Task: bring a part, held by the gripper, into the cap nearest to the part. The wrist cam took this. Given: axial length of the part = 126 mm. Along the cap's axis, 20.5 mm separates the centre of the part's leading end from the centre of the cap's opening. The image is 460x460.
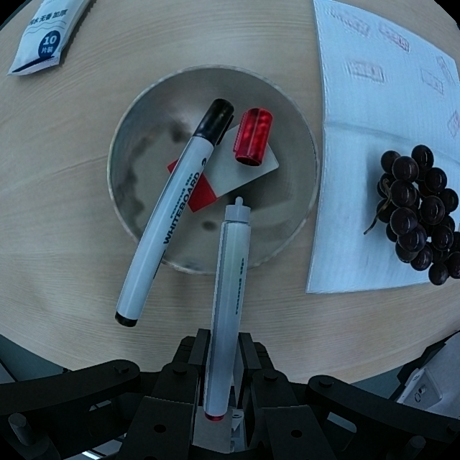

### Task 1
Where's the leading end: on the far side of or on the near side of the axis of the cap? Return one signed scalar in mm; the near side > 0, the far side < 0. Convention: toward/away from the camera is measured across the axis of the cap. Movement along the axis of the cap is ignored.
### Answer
+10.3

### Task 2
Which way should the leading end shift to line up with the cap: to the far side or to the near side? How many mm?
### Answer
10.3 mm to the far side

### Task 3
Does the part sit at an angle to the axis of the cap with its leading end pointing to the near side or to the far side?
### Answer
Far side

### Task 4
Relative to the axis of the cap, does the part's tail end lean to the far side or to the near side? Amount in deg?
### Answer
6° to the near side
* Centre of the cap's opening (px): (247, 161)
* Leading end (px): (239, 196)
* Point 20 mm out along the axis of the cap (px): (238, 197)
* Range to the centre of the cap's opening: 11.4 cm

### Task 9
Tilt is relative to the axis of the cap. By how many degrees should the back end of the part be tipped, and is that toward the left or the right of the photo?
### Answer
8°, toward the left.

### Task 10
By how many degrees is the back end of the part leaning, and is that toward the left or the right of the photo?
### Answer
8°, toward the right.
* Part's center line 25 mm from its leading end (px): (233, 250)
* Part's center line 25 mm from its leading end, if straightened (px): (226, 248)
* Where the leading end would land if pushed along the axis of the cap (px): (249, 156)
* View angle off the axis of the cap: 74°
